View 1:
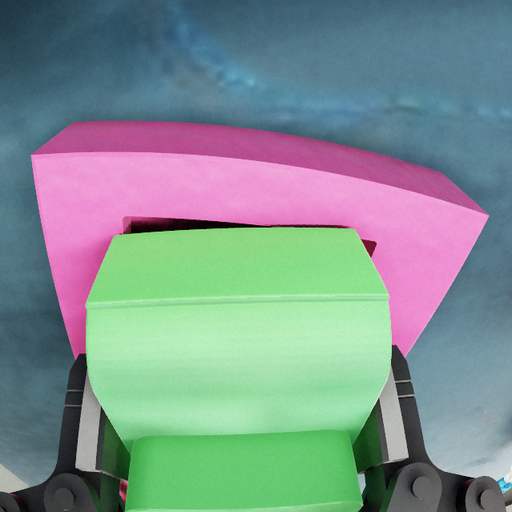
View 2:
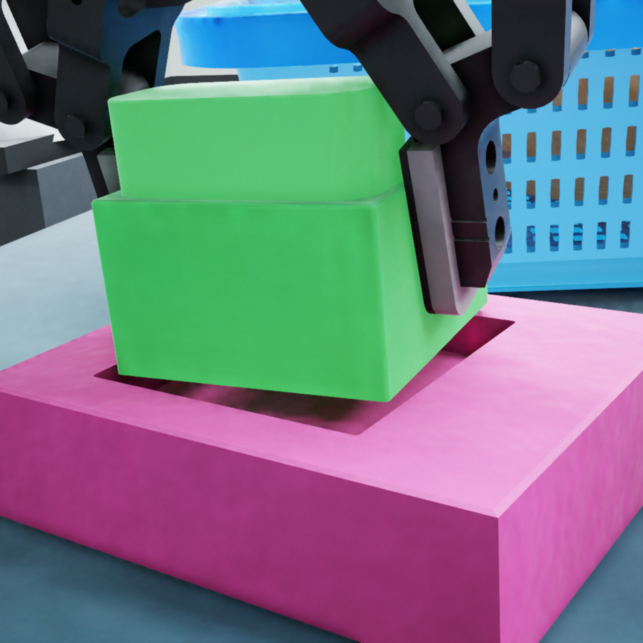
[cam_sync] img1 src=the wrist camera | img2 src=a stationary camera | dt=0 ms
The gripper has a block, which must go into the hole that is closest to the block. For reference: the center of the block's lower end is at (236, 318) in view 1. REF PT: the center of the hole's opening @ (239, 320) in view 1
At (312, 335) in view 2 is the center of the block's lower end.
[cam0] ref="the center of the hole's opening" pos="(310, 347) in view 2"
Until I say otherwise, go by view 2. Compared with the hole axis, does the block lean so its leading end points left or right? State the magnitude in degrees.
right, 1°

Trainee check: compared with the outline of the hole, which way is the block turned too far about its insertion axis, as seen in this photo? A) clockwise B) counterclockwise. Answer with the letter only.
B

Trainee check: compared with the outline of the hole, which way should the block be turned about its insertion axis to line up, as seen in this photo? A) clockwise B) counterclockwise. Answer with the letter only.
A

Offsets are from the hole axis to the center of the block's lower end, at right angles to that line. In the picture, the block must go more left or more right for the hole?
More left

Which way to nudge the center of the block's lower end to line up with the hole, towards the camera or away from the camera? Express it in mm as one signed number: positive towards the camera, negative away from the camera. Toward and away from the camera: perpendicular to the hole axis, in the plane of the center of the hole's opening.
2.9
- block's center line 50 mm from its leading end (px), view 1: (243, 479)
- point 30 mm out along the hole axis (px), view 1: (245, 402)
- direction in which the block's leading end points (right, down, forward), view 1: [-0.03, -0.74, 0.68]
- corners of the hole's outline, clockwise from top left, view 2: (91, 376), (278, 287), (516, 321), (357, 436)
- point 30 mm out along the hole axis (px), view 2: (300, 215)
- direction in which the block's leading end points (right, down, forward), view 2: [0.09, 0.94, 0.32]
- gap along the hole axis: 1.8 mm
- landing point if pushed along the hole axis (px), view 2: (313, 343)
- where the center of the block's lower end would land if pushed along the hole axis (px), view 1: (236, 314)

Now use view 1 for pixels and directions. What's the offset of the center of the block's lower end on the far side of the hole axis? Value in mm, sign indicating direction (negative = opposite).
-2.8

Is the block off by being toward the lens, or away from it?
Toward the lens, 2.8 mm.
